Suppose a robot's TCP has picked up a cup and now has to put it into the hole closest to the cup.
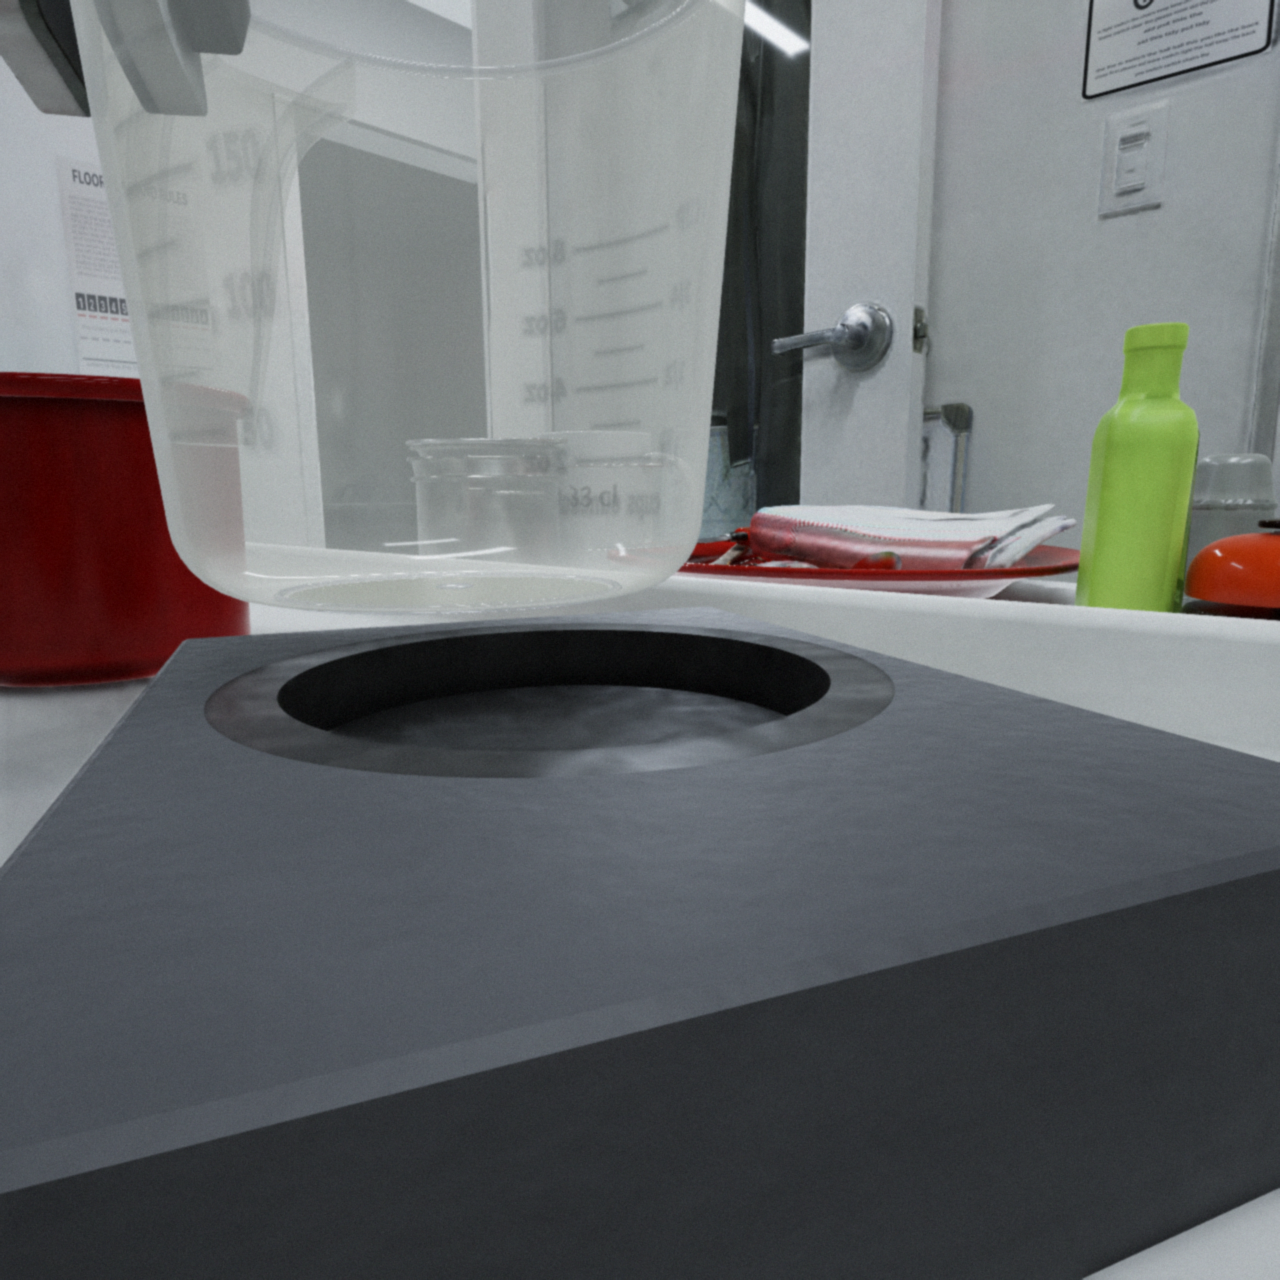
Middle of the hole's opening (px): (561, 671)
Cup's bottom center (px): (455, 593)
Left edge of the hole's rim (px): (285, 682)
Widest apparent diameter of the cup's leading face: 428 px
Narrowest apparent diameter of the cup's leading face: 44 px
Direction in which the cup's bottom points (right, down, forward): [0.01, 0.99, 0.16]
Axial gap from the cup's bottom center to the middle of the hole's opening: 10.8 mm
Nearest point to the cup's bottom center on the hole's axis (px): (559, 594)
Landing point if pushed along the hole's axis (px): (458, 669)
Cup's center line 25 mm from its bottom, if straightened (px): (446, 407)

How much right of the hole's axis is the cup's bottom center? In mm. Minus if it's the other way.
-14.3

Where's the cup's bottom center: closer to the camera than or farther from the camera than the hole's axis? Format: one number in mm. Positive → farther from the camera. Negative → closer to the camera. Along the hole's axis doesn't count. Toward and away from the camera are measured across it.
4.1

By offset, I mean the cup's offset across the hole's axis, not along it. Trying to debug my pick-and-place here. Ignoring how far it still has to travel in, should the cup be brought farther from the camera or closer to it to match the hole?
Closer

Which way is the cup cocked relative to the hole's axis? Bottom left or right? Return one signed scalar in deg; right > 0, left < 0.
-0.1

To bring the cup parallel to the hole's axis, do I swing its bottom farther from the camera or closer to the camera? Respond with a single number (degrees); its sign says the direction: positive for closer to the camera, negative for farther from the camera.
-0.8
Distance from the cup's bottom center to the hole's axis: 14.8 mm
